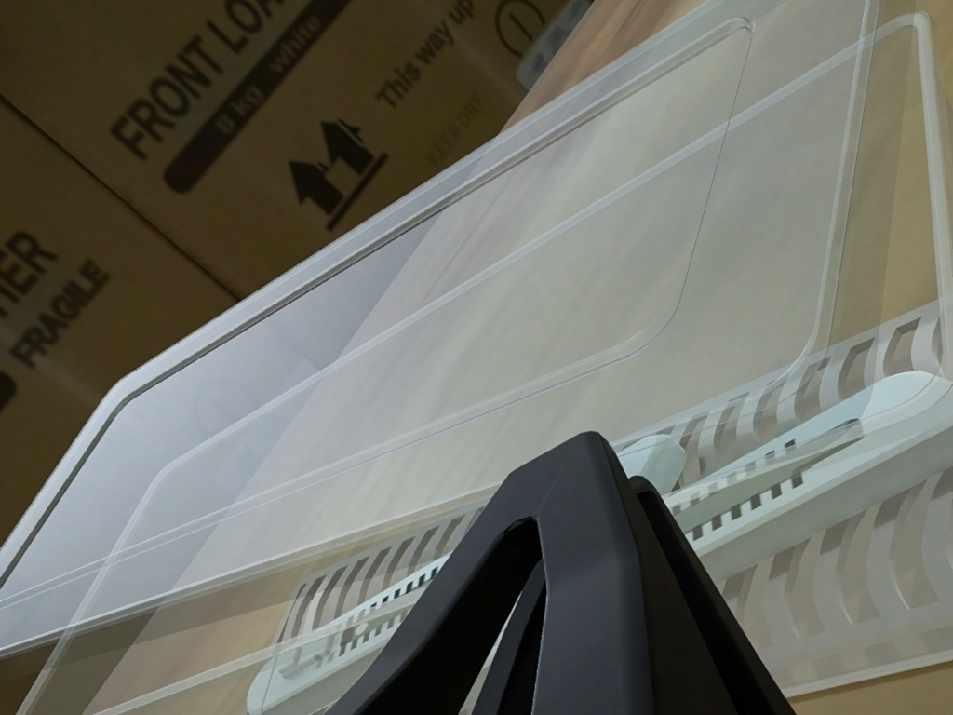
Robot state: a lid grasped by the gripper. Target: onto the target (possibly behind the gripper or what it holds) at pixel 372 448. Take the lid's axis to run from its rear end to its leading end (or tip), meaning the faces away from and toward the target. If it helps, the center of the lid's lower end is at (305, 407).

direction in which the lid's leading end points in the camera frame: [0.68, 0.62, 0.39]
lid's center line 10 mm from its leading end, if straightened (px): (272, 379)
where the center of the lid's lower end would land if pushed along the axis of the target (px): (373, 463)
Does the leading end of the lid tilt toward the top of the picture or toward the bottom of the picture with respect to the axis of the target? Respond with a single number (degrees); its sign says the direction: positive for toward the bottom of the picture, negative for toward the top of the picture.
-1
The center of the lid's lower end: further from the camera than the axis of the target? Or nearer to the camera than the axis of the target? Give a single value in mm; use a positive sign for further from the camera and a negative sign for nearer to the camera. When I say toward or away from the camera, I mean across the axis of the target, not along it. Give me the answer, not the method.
-7
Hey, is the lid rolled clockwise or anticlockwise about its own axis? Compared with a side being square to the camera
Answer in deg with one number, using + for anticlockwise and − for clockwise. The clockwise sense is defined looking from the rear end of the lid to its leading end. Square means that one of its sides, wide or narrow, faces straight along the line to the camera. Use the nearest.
34
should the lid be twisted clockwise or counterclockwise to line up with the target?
counterclockwise
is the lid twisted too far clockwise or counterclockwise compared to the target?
clockwise
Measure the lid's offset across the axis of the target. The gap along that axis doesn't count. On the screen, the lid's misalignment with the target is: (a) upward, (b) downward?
(b) downward
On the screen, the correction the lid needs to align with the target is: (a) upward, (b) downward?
(a) upward
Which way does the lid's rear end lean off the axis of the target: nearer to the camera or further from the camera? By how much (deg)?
1° nearer
